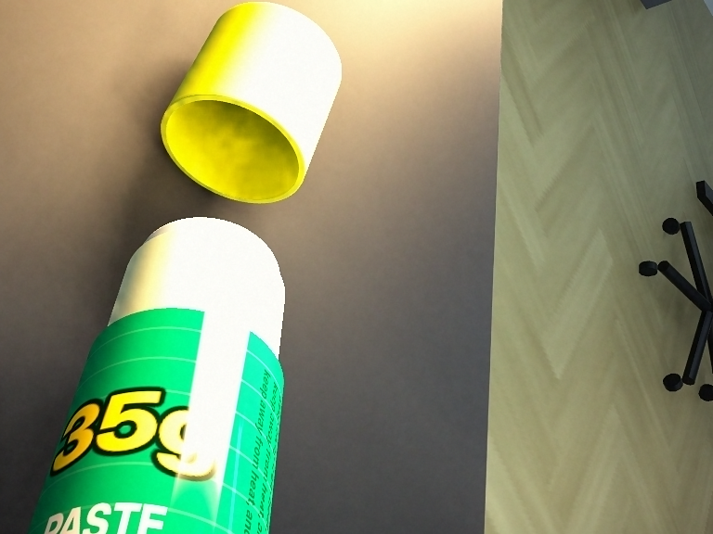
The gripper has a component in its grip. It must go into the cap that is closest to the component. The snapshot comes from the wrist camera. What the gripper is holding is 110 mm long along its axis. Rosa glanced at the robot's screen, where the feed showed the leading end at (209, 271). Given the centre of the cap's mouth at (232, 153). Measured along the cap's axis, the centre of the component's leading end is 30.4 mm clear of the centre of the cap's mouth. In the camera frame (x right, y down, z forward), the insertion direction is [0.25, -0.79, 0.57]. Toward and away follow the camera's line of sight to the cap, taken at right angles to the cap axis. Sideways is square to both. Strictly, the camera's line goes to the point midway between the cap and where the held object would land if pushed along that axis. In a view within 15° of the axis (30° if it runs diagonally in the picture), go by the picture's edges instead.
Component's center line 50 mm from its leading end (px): (154, 525)
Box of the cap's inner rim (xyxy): [166, 100, 298, 200]
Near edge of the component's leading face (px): (230, 219)
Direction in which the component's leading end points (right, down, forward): [0.01, -0.66, 0.75]
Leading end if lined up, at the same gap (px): (175, 273)
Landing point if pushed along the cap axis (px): (264, 148)
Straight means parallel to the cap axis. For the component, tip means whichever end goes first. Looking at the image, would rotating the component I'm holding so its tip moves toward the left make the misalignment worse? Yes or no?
Yes
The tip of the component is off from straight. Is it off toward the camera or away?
away
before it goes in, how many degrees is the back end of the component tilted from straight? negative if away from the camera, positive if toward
+18°
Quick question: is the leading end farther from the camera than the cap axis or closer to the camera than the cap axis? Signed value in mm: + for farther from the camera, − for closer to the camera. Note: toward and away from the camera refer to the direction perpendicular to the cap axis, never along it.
-5.5
